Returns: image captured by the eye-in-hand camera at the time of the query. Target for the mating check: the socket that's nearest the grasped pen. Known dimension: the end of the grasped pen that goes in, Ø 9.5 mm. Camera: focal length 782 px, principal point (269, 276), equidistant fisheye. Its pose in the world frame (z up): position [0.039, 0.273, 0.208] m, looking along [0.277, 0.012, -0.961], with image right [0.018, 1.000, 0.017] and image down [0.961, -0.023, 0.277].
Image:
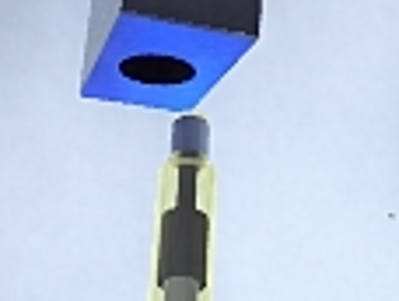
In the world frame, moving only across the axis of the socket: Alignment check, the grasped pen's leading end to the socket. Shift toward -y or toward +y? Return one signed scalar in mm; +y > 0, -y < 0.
-6.7
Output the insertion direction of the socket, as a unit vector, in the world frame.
[-0.90, 0.06, -0.42]
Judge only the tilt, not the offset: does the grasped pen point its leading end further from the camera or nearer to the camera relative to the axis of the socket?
further
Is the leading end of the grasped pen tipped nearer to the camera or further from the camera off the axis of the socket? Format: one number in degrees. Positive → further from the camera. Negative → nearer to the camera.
18
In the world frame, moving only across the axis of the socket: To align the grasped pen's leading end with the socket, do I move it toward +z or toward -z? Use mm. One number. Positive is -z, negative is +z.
0.3
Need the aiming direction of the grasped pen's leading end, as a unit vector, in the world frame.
[-0.73, 0.02, -0.68]
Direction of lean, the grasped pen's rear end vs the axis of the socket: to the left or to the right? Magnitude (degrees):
0°
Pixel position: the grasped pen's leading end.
(191, 120)
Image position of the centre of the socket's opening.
(157, 70)
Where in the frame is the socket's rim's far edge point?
(156, 85)
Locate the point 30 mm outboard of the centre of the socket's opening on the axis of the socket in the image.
(143, 238)
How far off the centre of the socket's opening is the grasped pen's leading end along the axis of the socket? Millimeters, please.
9.2 mm
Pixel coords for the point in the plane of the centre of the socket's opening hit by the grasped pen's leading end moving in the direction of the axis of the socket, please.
(195, 71)
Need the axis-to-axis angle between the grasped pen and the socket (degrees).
18
